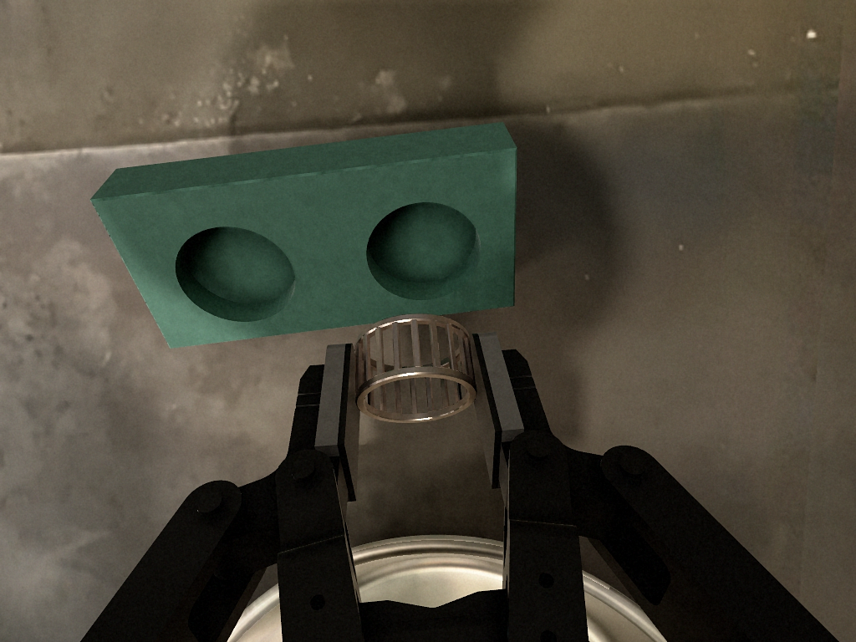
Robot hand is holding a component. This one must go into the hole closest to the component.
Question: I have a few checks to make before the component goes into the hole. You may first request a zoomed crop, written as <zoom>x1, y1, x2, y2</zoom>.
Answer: <zoom>250, 150, 580, 480</zoom>
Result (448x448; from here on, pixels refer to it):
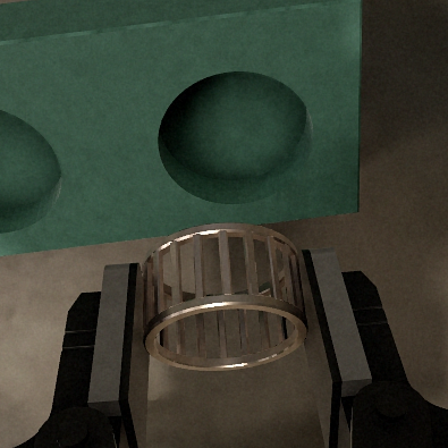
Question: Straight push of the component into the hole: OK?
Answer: Not yet. Swing the component's rear end 19° toward the camera, pivoting on its leading end. Shift the component 6.8 mm right and 6.9 mm toward the camera. Then guide it straight in.
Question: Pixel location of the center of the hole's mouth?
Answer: (236, 142)
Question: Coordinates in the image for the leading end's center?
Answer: (220, 263)
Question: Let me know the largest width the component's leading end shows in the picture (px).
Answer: 156 px
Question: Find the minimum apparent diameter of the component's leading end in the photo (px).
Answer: 76 px
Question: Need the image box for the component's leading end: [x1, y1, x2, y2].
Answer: [141, 221, 297, 298]
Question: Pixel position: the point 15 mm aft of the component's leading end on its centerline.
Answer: (225, 327)
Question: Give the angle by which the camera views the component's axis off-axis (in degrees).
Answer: 61°
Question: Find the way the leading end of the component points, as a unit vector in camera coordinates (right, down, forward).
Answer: [-0.08, -0.85, 0.52]
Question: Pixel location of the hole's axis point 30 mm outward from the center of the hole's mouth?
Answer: (247, 217)
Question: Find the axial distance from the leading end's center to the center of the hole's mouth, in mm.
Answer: 36.0 mm
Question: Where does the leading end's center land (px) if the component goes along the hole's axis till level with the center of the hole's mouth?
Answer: (211, 168)
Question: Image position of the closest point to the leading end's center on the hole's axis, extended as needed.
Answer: (249, 235)
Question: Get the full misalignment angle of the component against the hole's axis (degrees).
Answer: 19°
